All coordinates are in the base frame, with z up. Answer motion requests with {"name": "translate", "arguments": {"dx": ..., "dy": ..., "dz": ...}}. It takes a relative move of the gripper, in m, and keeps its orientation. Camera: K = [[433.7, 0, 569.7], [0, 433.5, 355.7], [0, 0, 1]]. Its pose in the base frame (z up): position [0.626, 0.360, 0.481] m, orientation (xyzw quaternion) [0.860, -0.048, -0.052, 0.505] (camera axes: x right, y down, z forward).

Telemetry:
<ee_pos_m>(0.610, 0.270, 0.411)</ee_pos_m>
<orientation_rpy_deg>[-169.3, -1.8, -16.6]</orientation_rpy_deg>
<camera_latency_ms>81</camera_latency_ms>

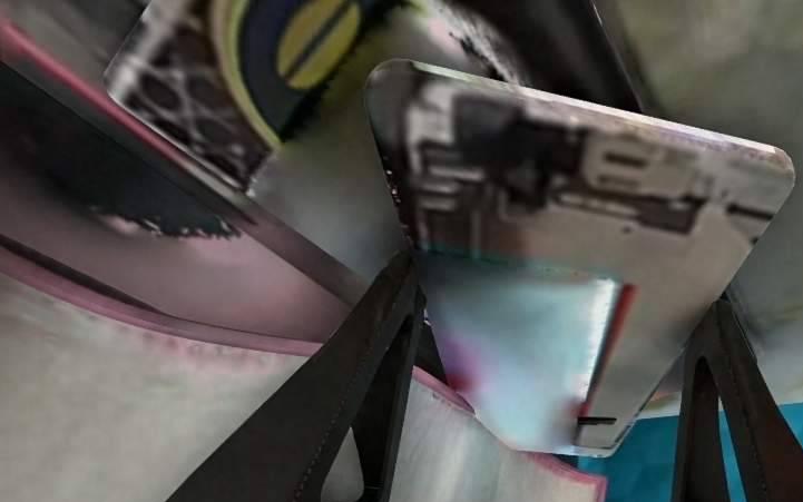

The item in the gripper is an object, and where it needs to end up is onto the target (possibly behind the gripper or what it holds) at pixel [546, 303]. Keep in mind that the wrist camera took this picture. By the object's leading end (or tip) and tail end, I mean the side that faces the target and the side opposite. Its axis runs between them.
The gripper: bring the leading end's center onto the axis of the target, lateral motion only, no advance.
{"name": "translate", "arguments": {"dx": 0.000, "dy": 0.008, "dz": 0.000}}
